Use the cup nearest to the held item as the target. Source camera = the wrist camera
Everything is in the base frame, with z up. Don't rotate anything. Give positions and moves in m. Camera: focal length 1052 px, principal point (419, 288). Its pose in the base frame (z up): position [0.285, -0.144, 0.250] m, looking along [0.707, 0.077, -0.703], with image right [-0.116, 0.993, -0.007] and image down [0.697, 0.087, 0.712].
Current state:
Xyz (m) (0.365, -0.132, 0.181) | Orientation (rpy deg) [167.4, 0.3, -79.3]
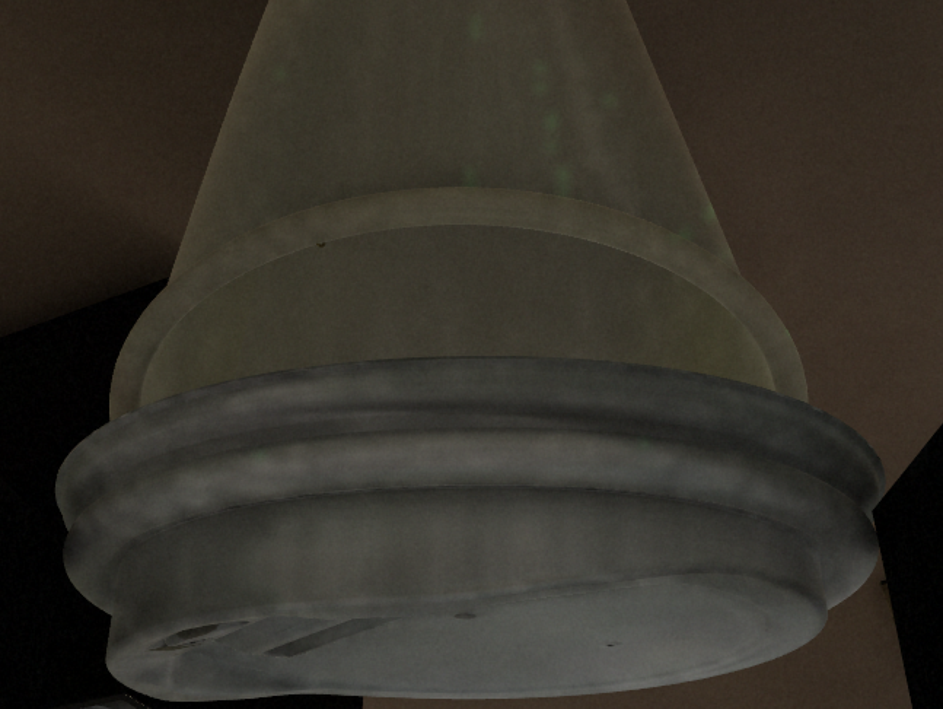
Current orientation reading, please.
[167.4, 0.3, -79.3]
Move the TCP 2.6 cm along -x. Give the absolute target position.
(0.339, -0.132, 0.181)
